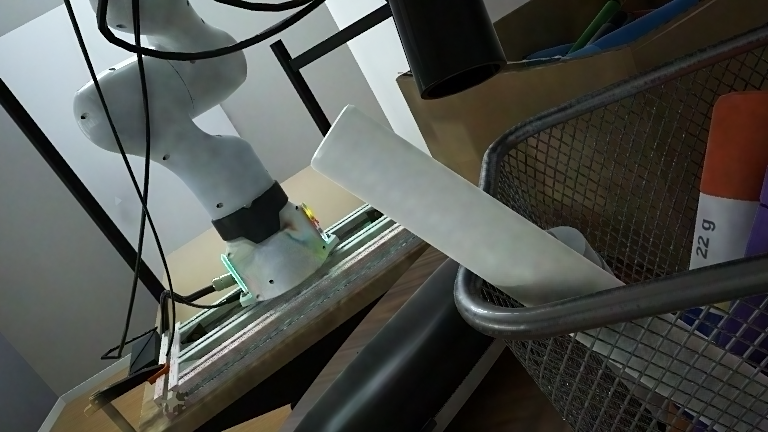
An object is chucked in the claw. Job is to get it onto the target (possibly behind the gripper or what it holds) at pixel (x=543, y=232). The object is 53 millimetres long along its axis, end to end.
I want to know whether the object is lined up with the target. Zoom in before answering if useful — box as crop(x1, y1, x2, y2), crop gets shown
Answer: crop(370, 0, 730, 360)
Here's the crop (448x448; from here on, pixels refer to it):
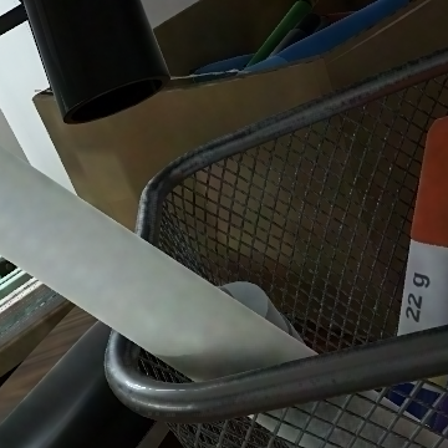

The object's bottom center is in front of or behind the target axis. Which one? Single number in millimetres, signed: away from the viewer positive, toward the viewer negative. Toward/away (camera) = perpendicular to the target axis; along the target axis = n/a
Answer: -0.6

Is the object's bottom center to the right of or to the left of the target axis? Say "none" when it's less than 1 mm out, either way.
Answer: left

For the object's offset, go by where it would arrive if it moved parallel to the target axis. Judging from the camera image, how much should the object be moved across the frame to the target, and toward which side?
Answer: 2.6 mm toward the right

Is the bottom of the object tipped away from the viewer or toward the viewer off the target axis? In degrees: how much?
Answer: toward, 24 degrees

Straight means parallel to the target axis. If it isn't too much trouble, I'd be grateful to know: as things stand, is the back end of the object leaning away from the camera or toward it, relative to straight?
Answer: Away
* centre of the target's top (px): [215, 289]
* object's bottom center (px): [116, 101]
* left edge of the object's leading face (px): [63, 123]
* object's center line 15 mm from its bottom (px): [85, 16]
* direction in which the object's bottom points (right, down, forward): [0.33, 0.94, -0.04]
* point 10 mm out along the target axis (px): [196, 243]
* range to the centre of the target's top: 12.8 cm
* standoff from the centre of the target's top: 39.4 mm
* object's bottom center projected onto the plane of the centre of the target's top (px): [203, 296]
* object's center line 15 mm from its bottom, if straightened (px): [77, 14]
